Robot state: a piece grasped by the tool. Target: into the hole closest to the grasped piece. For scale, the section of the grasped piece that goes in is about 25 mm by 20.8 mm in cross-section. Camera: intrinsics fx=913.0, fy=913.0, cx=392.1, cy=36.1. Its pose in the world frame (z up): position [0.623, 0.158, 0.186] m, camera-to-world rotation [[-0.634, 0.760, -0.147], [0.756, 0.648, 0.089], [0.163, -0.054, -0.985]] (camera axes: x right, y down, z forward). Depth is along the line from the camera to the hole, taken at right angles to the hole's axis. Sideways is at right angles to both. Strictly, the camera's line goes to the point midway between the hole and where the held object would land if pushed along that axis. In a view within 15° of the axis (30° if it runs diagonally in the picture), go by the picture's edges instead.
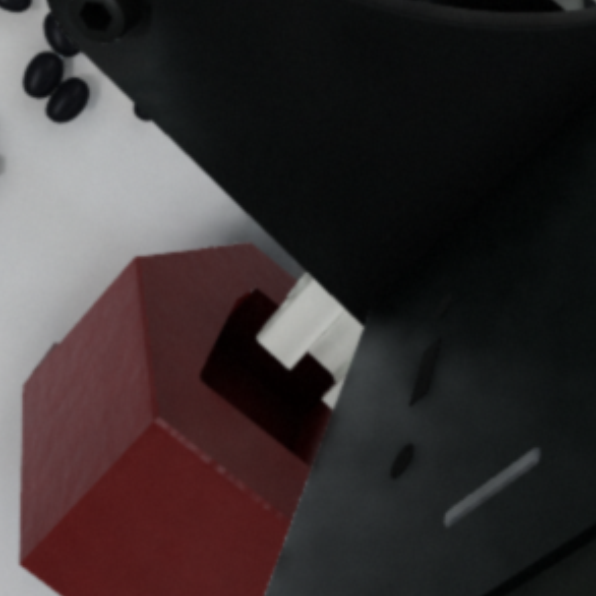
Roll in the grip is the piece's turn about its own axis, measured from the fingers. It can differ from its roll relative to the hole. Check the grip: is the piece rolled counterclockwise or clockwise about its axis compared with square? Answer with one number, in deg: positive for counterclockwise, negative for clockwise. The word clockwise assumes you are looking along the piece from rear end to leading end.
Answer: -9
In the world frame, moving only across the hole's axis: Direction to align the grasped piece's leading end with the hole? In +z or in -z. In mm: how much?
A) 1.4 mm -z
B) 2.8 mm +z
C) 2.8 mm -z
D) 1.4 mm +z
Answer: D
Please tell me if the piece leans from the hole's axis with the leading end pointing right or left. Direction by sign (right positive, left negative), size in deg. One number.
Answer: 1
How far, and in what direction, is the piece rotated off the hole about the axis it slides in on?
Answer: 8 degrees clockwise
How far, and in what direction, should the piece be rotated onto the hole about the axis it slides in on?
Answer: 8 degrees counterclockwise
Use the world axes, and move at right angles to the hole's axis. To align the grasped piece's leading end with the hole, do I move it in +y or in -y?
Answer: -y
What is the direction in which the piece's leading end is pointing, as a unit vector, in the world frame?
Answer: [0.89, 0.04, -0.45]
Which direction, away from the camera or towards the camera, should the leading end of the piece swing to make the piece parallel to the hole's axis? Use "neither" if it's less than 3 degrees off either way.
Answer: towards
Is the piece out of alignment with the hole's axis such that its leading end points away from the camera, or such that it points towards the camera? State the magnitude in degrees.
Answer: 5 degrees away
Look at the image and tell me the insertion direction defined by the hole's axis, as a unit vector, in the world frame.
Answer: [0.93, 0.00, -0.37]
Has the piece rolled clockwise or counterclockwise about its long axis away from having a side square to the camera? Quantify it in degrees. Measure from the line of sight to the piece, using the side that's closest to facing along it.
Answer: 7 degrees counterclockwise
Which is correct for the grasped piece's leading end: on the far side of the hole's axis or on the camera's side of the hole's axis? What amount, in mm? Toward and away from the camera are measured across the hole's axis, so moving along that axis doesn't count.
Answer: 2.3 mm to the far side
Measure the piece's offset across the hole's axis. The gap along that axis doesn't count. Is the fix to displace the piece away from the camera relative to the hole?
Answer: No
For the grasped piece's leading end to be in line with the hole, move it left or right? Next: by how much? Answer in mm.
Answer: 2.5 mm left
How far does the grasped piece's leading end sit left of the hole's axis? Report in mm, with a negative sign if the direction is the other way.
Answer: -2.5
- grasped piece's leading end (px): (331, 345)
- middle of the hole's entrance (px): (284, 371)
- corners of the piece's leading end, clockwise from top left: (309, 266), (401, 349), (358, 440), (251, 342)
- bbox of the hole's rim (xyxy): [197, 279, 354, 482]
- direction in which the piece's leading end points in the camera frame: [-0.61, 0.73, 0.31]
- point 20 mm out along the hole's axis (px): (365, 287)
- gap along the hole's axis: 7.9 mm
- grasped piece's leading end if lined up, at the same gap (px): (315, 339)
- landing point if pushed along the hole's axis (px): (300, 378)
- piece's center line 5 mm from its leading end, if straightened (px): (352, 325)
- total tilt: 5 degrees
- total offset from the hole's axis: 3.4 mm
